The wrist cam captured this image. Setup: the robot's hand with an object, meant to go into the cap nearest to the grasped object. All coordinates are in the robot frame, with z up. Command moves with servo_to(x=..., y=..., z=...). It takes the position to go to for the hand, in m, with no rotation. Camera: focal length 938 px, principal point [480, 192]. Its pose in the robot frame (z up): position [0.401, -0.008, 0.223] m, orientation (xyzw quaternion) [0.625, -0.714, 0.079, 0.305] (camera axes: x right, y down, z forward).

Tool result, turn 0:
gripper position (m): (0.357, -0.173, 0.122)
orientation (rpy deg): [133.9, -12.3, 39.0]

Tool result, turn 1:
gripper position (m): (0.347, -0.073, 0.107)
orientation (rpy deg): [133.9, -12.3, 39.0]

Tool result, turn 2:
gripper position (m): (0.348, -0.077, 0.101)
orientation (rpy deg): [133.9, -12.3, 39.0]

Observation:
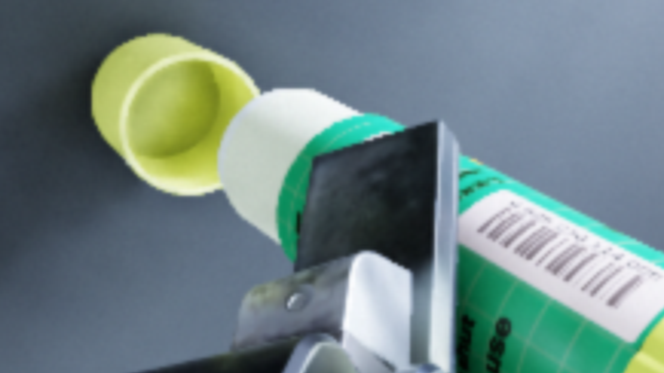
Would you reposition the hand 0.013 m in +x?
servo_to(x=0.361, y=-0.077, z=0.101)
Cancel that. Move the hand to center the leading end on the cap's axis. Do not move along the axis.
servo_to(x=0.348, y=-0.070, z=0.101)
